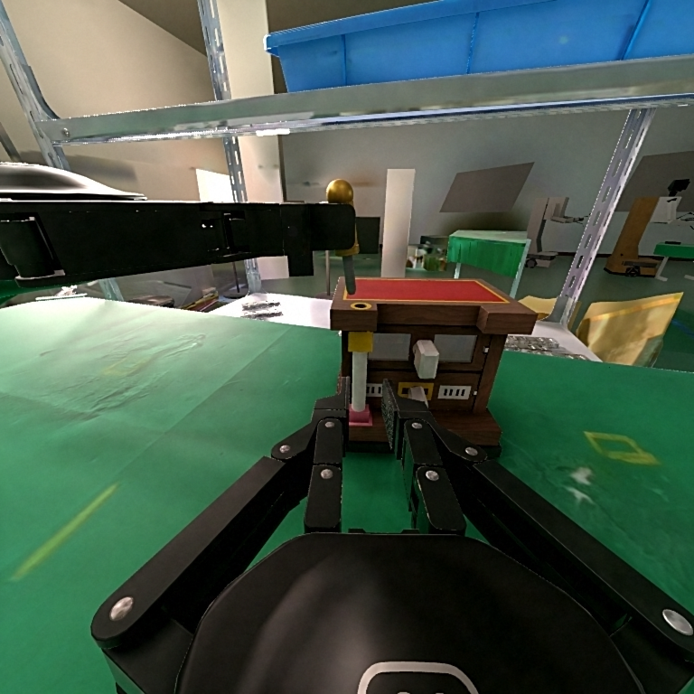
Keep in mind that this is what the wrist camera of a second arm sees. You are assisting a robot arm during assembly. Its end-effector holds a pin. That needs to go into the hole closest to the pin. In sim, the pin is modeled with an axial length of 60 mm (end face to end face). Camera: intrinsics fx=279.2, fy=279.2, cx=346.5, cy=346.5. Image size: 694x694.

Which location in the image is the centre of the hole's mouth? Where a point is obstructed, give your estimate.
(361, 305)
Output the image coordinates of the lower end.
(351, 294)
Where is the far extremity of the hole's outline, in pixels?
(360, 304)
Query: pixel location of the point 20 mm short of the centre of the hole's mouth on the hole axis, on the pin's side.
(361, 273)
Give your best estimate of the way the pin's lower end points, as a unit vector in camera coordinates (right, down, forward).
[0.12, 0.86, 0.50]
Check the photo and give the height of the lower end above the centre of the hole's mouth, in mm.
8.6 mm
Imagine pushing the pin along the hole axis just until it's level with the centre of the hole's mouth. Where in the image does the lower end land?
(351, 307)
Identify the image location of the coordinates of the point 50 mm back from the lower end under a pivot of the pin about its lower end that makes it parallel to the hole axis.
(353, 200)
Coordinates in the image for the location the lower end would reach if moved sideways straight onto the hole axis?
(361, 292)
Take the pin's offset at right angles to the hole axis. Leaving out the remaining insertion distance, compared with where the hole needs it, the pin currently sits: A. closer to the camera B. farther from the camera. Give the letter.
A
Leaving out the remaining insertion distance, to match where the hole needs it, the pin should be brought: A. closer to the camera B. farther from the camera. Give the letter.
B
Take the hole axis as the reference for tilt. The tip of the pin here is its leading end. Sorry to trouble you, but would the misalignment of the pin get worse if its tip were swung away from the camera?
Yes
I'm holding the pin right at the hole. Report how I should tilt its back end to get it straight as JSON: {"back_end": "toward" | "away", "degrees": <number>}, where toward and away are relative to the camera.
{"back_end": "away", "degrees": 3}
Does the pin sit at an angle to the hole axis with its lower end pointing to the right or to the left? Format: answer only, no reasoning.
right
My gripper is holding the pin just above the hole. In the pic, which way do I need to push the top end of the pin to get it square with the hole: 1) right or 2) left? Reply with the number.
1
